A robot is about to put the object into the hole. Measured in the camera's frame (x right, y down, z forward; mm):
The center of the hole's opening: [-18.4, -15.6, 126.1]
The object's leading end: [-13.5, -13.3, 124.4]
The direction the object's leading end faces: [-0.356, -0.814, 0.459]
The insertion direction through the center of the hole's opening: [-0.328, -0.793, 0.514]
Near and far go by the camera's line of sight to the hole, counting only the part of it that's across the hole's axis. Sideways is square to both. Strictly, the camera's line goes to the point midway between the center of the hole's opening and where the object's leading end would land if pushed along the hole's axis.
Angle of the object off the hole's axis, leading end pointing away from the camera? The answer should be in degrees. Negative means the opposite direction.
-3
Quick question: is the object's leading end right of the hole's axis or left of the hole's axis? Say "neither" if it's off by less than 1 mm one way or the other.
Right
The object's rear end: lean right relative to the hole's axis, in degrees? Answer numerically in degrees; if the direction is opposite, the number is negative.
1
